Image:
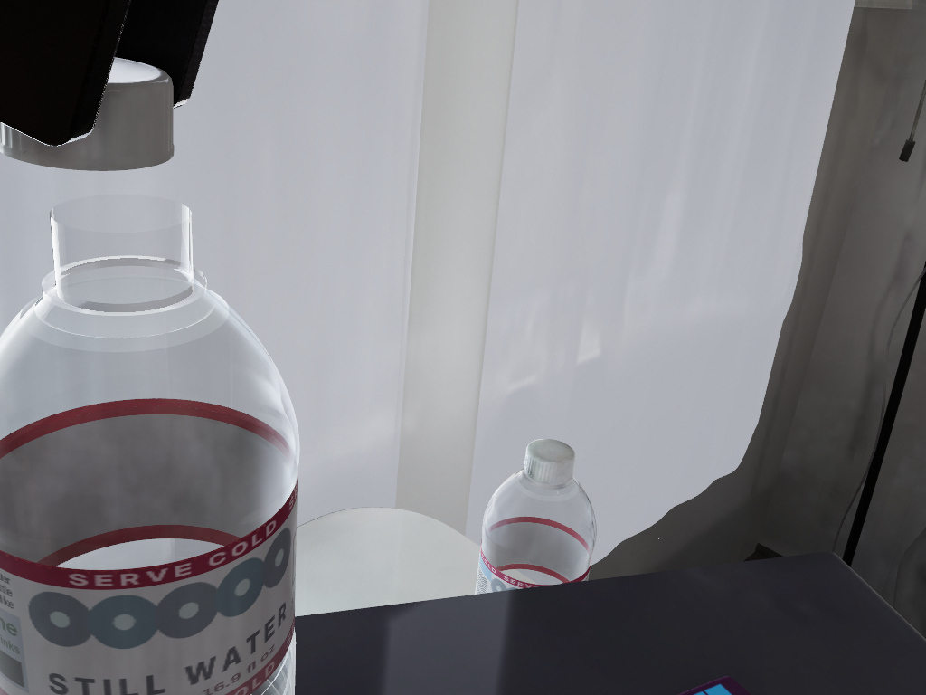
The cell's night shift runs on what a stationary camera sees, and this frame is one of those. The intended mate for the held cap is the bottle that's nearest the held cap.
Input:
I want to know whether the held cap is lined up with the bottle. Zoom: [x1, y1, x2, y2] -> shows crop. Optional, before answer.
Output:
[0, 120, 320, 440]
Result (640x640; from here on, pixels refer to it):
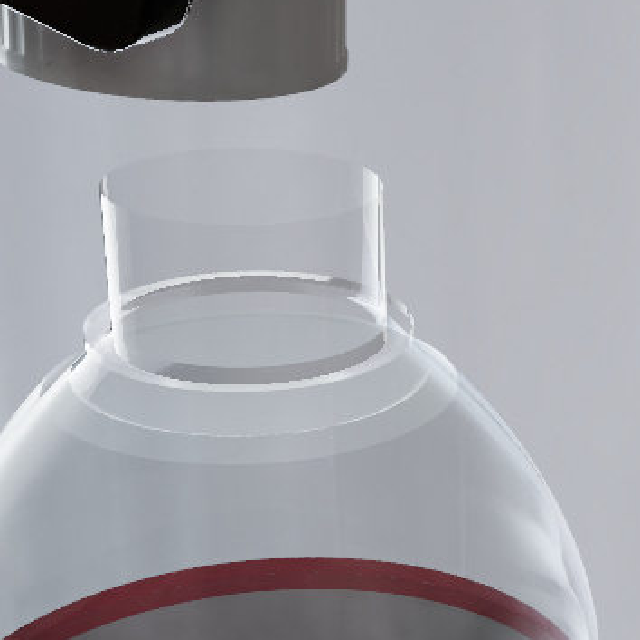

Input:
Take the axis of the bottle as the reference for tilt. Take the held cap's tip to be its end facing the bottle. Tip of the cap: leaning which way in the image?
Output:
Left

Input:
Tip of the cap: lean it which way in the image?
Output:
Right

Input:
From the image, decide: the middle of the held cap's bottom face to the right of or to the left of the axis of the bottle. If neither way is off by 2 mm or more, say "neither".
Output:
Left

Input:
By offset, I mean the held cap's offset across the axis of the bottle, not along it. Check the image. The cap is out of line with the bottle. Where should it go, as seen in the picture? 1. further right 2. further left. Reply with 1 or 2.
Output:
1

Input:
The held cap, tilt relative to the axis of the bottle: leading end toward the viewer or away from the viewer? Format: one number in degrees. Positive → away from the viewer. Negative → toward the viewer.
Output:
1

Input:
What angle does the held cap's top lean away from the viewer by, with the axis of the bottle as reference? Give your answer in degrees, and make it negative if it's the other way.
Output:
-1

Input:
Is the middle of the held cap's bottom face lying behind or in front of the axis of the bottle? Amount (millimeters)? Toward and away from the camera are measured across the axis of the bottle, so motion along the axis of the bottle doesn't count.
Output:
In front, 6.3 mm

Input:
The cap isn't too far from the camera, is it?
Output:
No, it isn't.
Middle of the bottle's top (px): [251, 317]
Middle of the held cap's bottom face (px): [174, 53]
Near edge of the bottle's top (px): [257, 377]
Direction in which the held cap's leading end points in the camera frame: [-0.14, 0.90, 0.42]
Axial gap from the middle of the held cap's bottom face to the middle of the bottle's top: 25.8 mm
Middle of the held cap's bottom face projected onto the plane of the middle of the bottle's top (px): [192, 344]
